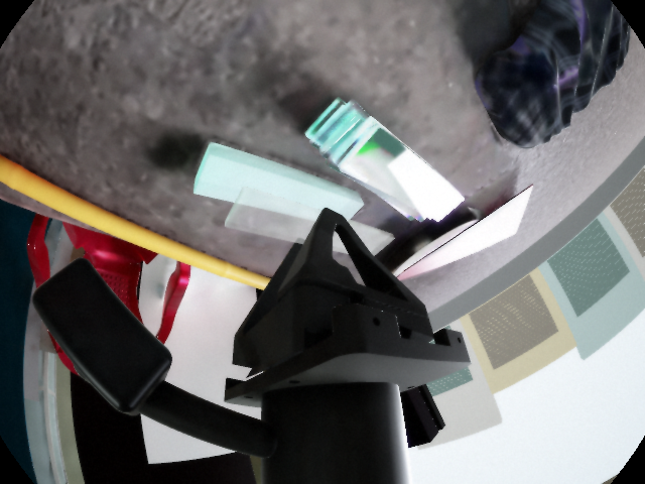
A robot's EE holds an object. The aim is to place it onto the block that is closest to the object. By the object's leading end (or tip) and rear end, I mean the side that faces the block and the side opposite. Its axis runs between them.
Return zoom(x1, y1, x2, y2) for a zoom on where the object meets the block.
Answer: zoom(80, 0, 430, 350)
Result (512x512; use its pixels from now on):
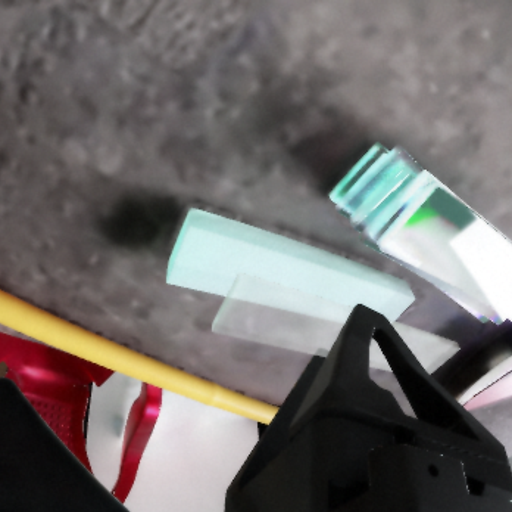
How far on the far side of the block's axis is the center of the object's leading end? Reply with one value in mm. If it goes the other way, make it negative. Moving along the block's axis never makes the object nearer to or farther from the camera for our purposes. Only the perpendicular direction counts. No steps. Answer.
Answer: 10.4
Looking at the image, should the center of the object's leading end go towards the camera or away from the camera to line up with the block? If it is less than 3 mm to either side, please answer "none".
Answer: Towards
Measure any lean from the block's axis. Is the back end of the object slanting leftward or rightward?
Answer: It slants leftward.
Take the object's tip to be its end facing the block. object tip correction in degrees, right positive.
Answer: -2
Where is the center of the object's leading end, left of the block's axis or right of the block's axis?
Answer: Right
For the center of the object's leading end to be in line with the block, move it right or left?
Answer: Left
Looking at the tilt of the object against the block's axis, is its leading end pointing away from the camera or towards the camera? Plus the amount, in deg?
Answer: Away, 2°
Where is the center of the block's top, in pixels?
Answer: (305, 290)
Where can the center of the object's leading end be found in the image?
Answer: (352, 333)
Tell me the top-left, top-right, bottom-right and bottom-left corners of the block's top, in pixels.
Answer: (187, 224), (417, 298), (382, 334), (165, 284)
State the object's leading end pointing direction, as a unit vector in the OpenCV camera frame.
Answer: [-0.24, -0.79, 0.57]
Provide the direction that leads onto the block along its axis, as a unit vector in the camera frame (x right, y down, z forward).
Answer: [-0.29, -0.79, 0.54]
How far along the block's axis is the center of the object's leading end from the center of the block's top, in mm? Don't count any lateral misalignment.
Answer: 24.2 mm
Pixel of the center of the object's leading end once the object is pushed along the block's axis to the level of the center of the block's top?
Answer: (338, 294)
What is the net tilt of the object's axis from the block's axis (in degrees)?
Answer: 3°
